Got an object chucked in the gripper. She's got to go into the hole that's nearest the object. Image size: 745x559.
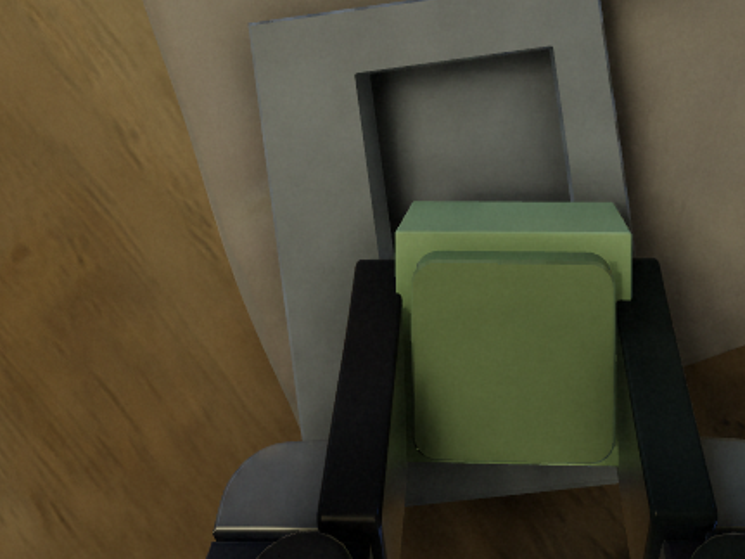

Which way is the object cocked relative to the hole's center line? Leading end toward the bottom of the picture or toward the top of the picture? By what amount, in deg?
3° up
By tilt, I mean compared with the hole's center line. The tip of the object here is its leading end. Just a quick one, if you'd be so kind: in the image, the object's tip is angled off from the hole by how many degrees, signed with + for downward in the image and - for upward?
-3°
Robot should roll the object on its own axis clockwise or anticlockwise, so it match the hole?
anticlockwise
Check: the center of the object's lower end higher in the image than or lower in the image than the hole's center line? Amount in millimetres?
21.9 mm lower
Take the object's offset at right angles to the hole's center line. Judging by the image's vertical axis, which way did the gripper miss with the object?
Down
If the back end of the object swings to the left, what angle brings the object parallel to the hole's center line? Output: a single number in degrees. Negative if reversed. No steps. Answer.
0
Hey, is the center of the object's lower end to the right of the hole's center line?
Yes
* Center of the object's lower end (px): (512, 301)
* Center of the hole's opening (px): (466, 159)
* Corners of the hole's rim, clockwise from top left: (354, 73), (553, 45), (581, 248), (380, 273)
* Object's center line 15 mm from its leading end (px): (512, 336)
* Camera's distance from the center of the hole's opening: 13.5 cm
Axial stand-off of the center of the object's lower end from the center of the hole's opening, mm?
Can't tell exactly when looking along the axis: roughly 0 to 7 mm. A side view would help.
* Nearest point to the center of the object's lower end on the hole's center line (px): (465, 162)
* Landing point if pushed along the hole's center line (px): (512, 293)
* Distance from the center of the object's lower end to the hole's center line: 23.2 mm
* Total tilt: 3°
